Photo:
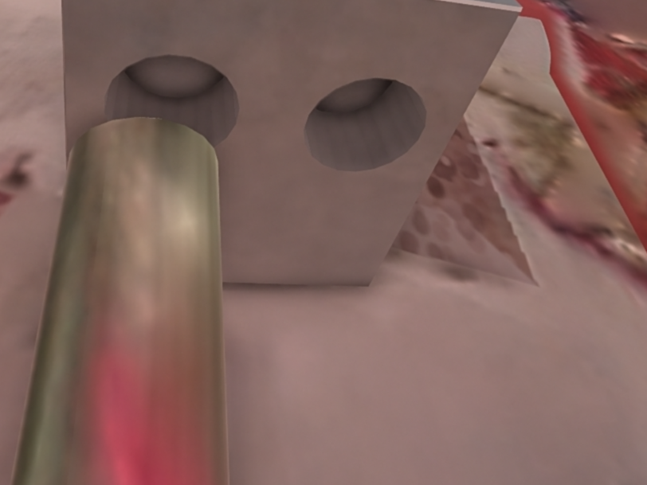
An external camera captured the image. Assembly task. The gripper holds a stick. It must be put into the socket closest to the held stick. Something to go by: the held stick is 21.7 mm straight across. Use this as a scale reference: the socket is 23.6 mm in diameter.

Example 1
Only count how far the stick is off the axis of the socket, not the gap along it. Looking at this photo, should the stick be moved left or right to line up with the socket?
It should be moved right.

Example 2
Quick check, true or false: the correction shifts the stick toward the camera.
False

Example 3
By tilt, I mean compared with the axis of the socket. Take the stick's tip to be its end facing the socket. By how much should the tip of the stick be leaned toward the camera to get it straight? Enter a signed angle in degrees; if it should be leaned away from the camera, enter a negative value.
-9°
